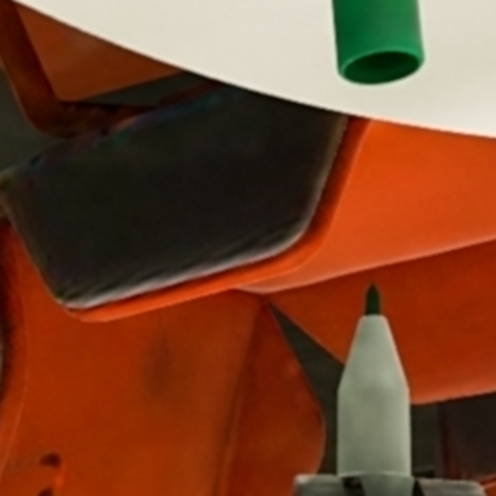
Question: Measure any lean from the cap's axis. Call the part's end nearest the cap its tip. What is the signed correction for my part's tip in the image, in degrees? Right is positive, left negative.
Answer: -4.4°

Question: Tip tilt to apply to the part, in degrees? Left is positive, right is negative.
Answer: +4.4°

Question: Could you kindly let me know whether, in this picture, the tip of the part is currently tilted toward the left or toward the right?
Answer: The tip is tilted toward the right.

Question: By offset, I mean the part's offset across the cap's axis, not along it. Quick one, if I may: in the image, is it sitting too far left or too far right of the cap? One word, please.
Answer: left

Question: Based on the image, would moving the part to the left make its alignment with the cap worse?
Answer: Yes

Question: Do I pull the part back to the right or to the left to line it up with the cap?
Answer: right
